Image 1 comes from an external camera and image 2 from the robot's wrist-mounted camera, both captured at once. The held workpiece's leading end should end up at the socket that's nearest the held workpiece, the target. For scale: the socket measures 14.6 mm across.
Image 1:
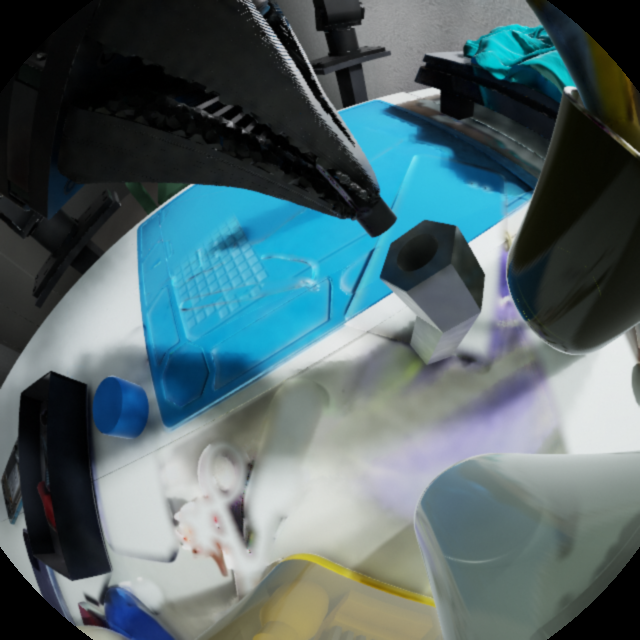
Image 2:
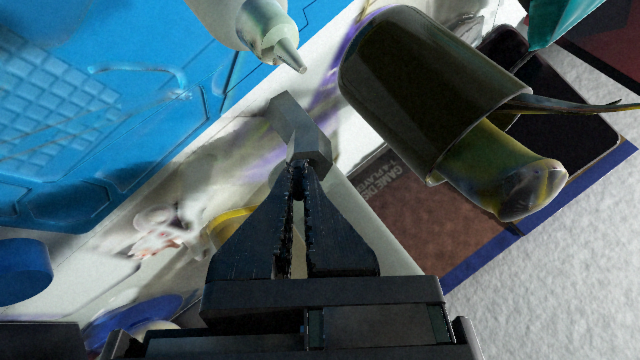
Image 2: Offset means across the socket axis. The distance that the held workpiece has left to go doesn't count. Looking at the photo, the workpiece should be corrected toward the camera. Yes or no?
No
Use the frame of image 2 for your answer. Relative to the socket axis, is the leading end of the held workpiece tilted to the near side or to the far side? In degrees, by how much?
Far side, 10 degrees
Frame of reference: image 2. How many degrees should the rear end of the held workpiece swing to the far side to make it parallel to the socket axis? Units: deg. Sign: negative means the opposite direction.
+10
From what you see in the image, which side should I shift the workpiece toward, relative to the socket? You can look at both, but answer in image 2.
The right
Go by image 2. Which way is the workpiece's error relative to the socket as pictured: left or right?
Left
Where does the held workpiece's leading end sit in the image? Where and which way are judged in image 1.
[383, 226]
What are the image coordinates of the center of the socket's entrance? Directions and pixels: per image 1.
[416, 251]
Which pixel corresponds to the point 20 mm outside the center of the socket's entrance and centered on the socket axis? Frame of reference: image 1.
[375, 204]
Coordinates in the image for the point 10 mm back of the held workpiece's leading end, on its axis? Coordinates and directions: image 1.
[363, 202]
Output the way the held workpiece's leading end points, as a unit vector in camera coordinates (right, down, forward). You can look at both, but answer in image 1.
[0.68, 0.62, 0.39]
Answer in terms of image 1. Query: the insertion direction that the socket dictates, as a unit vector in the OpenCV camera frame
[0.71, 0.49, 0.51]
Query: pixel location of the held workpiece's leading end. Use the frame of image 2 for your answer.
[299, 166]
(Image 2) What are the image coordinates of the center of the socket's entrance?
[308, 167]
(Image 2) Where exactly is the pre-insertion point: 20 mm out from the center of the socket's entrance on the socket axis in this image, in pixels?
[308, 191]
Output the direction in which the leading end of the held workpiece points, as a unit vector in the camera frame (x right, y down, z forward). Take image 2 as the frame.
[-0.03, -0.55, 0.84]
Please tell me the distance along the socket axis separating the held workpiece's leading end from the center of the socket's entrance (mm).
8.8 mm
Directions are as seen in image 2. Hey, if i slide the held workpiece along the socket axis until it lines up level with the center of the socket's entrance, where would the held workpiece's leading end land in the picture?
[299, 157]
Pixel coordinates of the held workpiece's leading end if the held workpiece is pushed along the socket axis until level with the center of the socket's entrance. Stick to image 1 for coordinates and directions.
[399, 244]
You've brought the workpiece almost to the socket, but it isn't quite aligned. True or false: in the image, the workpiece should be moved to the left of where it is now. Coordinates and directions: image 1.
False
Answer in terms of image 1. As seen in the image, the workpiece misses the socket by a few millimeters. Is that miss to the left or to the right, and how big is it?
To the left, 2.7 mm
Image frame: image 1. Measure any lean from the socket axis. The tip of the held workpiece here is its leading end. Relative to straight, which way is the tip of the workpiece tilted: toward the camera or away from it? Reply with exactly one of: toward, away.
toward
